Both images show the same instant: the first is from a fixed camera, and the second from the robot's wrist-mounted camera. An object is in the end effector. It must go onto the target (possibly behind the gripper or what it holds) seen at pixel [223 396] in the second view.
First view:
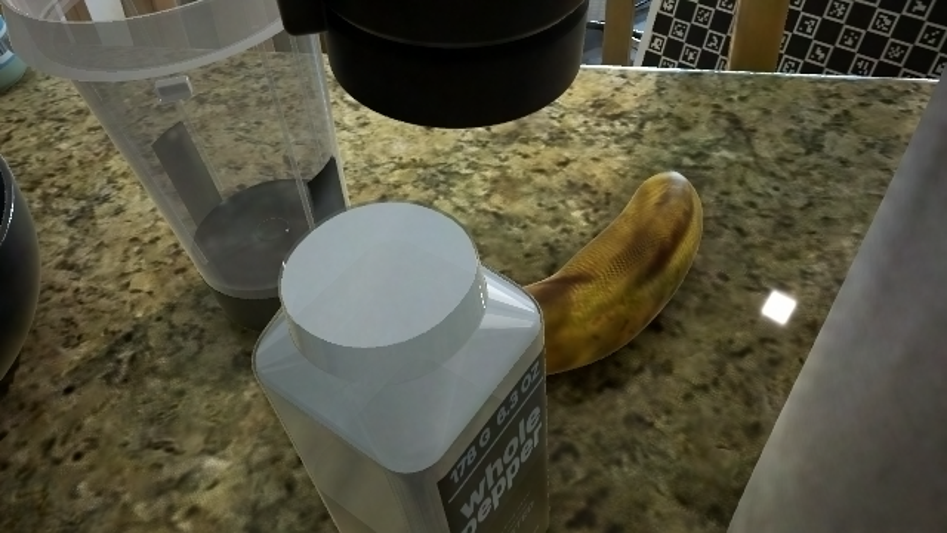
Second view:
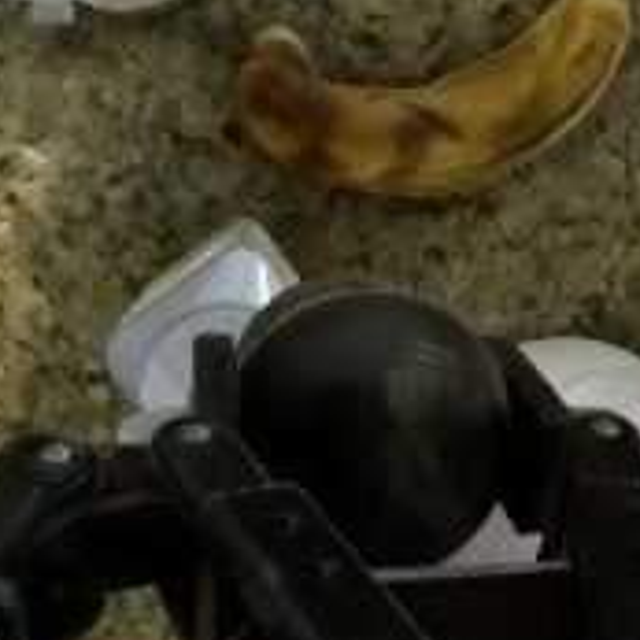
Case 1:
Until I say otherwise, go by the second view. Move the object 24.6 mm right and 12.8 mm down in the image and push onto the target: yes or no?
No. That move goes the wrong way. Tilt the object's tail end 4° left and 5° up in the image, pivoting on its leading end. Shift the object 24.6 mm left and 12.8 mm down in the image. Then push it straight on.

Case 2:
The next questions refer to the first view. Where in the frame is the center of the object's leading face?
(455, 50)

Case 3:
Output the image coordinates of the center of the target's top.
(377, 265)

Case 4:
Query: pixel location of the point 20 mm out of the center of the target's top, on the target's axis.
(358, 192)

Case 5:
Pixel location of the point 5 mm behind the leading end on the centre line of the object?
(455, 26)

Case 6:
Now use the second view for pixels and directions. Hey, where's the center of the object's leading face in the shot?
(341, 386)

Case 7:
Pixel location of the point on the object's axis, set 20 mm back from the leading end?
(359, 423)

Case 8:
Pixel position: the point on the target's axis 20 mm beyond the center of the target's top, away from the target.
(221, 420)

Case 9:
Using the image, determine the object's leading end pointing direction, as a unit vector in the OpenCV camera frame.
[0.03, -0.22, 0.97]

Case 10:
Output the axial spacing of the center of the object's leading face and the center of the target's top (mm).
36.9 mm

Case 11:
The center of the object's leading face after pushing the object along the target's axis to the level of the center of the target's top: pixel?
(325, 347)

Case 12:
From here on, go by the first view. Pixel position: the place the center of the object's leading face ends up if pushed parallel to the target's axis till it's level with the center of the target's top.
(471, 198)

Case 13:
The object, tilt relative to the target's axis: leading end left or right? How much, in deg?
Left, 5°

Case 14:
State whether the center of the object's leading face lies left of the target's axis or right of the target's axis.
Right

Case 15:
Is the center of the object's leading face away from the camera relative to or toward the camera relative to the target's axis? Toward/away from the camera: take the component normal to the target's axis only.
Away
